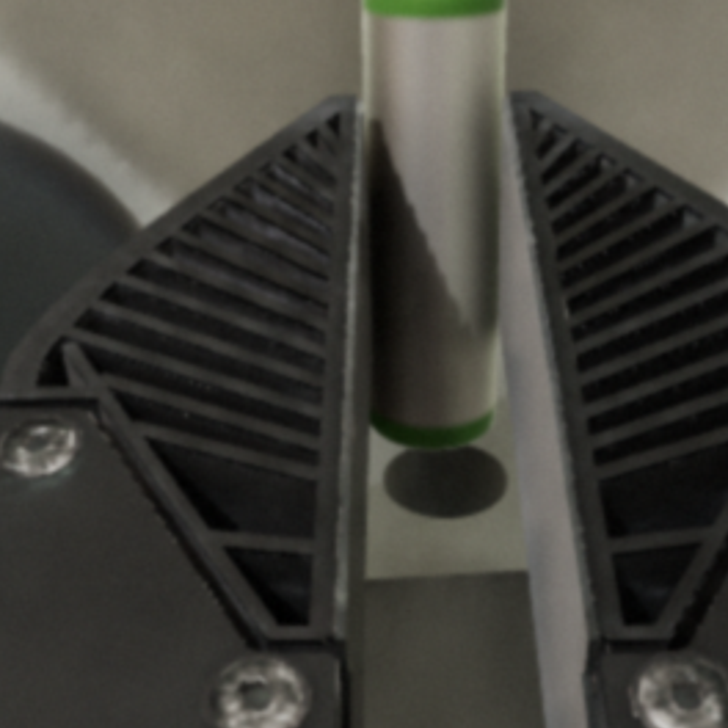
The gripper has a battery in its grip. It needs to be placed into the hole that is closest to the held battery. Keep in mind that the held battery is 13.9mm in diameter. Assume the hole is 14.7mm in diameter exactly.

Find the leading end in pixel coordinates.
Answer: (431, 431)
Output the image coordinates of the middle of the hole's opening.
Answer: (445, 478)
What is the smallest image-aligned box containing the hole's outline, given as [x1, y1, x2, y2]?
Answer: [382, 442, 508, 518]
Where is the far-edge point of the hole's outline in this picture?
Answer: (445, 442)
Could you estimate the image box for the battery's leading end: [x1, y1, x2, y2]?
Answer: [371, 403, 491, 461]
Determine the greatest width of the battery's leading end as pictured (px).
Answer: 120
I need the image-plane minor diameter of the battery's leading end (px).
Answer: 58
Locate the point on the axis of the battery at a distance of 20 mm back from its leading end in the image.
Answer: (432, 262)
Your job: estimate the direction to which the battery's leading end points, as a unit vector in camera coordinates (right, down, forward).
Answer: [0.01, 0.93, 0.37]
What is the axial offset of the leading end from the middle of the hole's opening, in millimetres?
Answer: 10.1
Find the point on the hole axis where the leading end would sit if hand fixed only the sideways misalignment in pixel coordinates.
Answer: (445, 407)
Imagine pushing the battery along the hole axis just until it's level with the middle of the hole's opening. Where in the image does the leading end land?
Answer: (431, 503)
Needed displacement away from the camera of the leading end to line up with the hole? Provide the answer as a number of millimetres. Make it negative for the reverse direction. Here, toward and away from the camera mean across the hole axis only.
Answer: 4.7
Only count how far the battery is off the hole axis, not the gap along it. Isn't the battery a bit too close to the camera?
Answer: Yes
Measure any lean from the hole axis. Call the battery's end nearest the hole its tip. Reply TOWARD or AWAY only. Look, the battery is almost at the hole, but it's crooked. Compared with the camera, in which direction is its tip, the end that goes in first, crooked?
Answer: TOWARD
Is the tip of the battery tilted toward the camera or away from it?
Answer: toward
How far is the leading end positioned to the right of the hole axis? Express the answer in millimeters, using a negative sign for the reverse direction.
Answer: -1.6
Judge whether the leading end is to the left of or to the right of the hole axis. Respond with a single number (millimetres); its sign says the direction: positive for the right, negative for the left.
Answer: -1.6
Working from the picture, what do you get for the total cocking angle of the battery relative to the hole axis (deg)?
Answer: 6
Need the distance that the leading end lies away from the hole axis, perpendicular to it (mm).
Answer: 5.0
